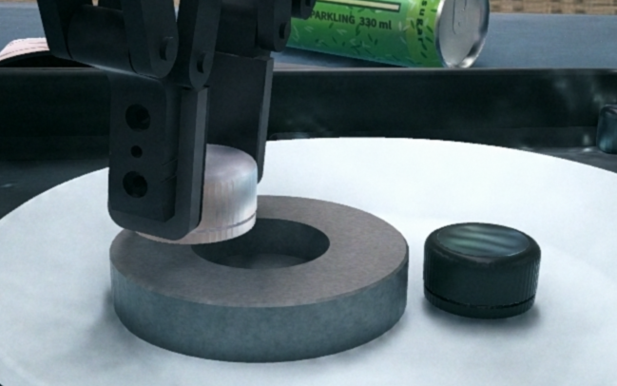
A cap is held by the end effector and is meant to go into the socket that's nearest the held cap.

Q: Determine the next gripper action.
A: Move the cap 17.1 mm to the right and 7.6 mm toward the viewer. Then push it straight in.
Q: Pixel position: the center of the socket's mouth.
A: (260, 242)
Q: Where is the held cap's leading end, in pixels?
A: (193, 222)
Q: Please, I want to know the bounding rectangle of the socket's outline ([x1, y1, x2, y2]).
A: [190, 218, 329, 269]
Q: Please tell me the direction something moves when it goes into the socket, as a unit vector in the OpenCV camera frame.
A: [-0.02, 0.95, 0.32]
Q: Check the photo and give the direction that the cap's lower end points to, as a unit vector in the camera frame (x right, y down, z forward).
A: [-0.01, 0.95, 0.32]
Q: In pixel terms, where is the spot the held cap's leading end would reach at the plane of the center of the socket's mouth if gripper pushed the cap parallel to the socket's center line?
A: (193, 232)
